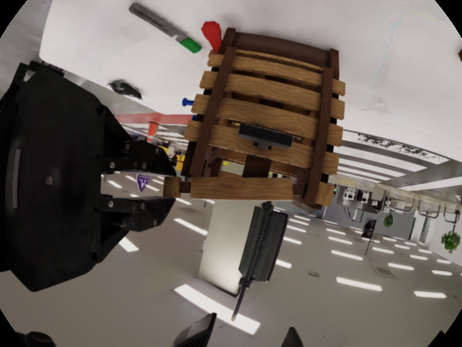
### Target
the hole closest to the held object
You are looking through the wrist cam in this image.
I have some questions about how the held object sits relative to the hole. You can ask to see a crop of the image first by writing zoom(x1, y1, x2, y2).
zoom(230, 120, 330, 220)
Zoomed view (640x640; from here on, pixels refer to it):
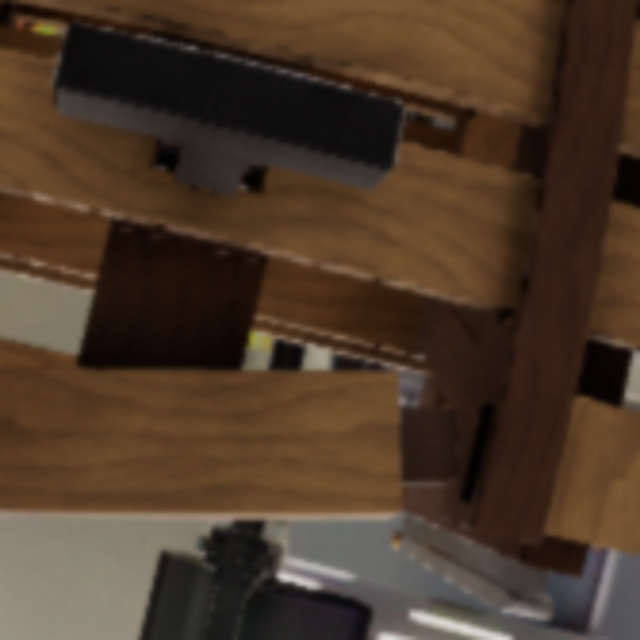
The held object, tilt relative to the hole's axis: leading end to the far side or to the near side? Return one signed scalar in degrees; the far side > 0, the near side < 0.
1
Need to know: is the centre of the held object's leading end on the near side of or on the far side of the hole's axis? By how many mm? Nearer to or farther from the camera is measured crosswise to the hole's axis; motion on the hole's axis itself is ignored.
Unclear from this view: probably between 5.0 mm to the near side and 5.0 mm to the far side. A closer look or another angle would help.
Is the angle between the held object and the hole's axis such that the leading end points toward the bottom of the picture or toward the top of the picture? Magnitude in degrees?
13° up
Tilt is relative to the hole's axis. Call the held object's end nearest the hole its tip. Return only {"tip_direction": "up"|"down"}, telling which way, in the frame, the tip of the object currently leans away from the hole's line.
{"tip_direction": "up"}
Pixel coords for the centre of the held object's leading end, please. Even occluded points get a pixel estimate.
[457, 445]
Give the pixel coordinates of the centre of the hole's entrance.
[477, 452]
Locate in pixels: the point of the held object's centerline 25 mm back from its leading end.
[302, 445]
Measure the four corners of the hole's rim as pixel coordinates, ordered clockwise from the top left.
[482, 407], [492, 407], [470, 499], [461, 496]
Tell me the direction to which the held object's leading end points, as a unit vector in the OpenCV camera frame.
[0.99, 0.01, -0.11]
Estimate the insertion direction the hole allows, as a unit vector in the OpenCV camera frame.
[0.96, 0.24, -0.13]
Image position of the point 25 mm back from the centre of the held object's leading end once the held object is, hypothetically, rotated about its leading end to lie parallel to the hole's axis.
[307, 408]
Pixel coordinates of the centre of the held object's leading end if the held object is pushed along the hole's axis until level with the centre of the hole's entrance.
[477, 450]
